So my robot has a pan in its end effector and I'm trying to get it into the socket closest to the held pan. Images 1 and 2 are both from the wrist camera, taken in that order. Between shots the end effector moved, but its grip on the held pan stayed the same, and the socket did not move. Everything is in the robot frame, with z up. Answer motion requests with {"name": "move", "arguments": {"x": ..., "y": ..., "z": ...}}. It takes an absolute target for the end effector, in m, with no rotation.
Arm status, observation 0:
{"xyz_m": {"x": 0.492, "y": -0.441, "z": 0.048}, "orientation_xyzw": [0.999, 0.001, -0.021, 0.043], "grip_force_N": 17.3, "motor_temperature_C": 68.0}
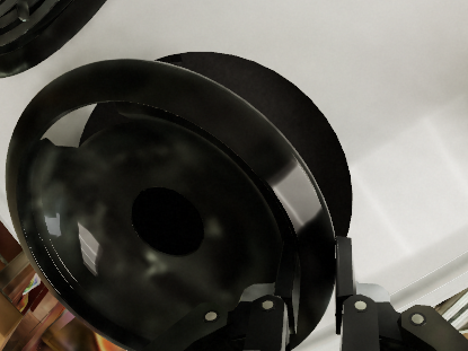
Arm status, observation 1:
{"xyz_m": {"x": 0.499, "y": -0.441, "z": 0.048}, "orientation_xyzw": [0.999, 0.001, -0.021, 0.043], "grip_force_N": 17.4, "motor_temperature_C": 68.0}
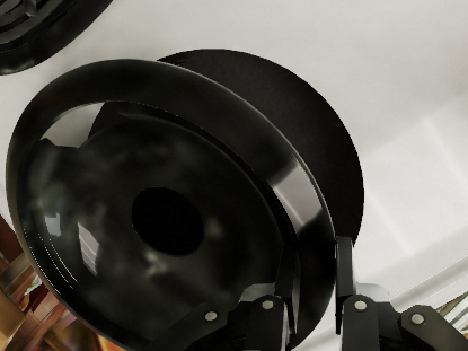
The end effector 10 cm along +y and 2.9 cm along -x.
{"name": "move", "arguments": {"x": 0.470, "y": -0.341, "z": 0.048}}
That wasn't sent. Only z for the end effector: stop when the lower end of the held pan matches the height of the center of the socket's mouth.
{"name": "move", "arguments": {"x": 0.499, "y": -0.441, "z": 0.037}}
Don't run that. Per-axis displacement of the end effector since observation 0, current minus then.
{"x": 0.007, "y": 0.000, "z": 0.000}
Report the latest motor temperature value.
68.0 C
